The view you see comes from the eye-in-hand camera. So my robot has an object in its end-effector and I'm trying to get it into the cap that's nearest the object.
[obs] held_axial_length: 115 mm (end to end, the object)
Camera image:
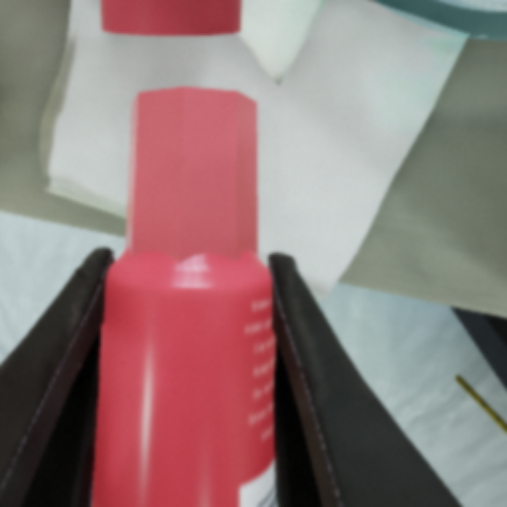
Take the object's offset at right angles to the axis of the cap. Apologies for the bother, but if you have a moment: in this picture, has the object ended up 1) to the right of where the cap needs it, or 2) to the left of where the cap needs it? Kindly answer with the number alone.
1

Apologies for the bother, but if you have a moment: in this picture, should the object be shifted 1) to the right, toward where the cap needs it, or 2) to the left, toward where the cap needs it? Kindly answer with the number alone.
2

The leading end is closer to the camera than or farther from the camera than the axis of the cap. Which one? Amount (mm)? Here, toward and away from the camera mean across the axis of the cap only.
Unclear from this view: somewhere between 20.0 mm closer and 6.0 mm farther. I'd look again from closer, or from another side.

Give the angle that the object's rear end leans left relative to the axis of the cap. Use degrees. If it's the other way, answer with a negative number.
1

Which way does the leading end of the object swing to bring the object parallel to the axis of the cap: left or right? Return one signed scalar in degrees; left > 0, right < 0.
1

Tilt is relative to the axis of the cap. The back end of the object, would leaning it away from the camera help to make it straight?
Yes

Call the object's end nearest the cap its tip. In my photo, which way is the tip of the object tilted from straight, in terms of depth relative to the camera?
Away from the camera

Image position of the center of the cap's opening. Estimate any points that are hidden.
(171, 29)

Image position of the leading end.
(193, 102)

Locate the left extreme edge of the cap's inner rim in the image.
(106, 29)

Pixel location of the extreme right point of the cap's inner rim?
(237, 30)

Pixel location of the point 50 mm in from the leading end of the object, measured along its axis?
(188, 338)

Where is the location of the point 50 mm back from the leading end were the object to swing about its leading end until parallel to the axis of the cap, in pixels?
(191, 291)

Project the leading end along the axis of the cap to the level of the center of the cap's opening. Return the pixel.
(193, 34)
